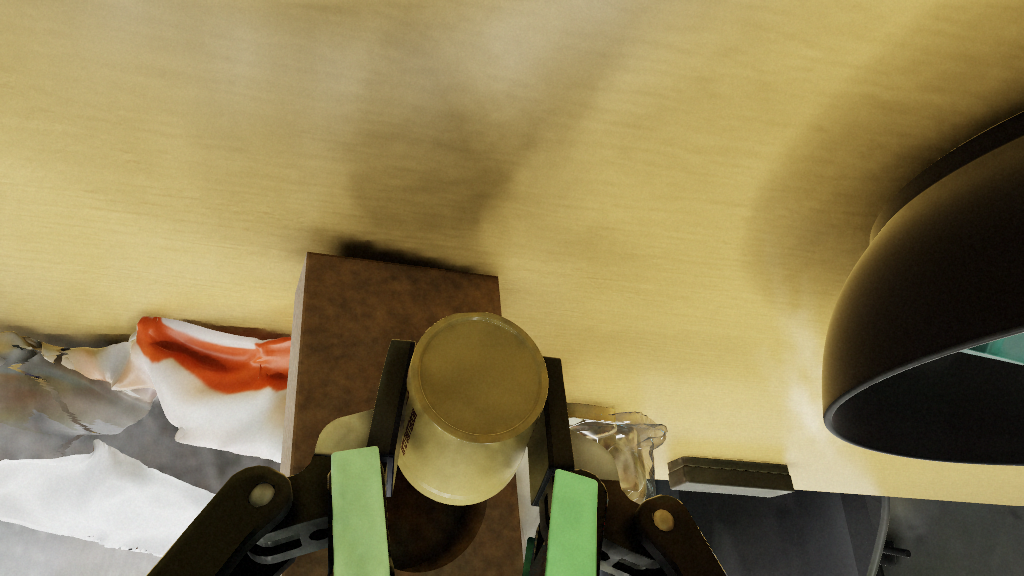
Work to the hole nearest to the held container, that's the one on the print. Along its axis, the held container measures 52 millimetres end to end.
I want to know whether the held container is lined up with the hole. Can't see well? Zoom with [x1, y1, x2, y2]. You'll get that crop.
[230, 196, 610, 576]
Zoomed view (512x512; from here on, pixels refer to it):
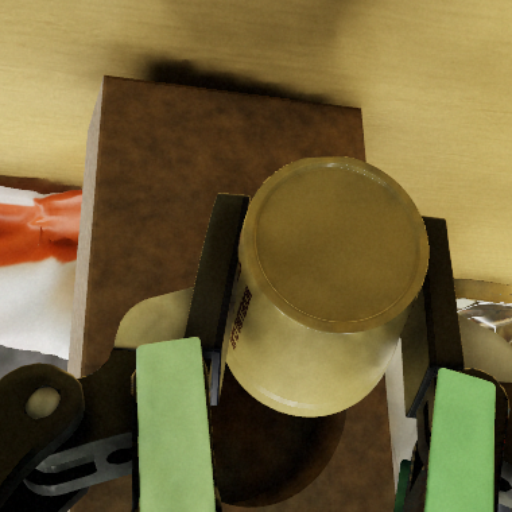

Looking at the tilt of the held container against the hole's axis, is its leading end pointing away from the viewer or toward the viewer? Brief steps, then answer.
Leading end at (308, 319)
50 mm back along its center line: (337, 235)
If it were straight, that would be at (401, 276)
The difference has a component of 41.5 px toward the viewer
At about 4.45 px/mm, that's 41.5 / 4.45 = 9.3 mm
Its back end leans asin(9.3 / 50) = 11° that way, so its leading end points away from the viewer
Final answer: away

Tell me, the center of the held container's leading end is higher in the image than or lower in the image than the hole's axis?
higher

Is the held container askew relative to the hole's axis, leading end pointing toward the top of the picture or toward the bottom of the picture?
down

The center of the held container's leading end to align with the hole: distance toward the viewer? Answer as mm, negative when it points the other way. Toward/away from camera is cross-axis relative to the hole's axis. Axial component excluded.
12.0

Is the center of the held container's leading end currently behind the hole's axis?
yes
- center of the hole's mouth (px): (258, 392)
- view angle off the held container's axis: 20°
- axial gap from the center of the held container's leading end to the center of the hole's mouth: 17.4 mm
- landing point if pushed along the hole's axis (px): (285, 330)
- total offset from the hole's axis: 17.4 mm
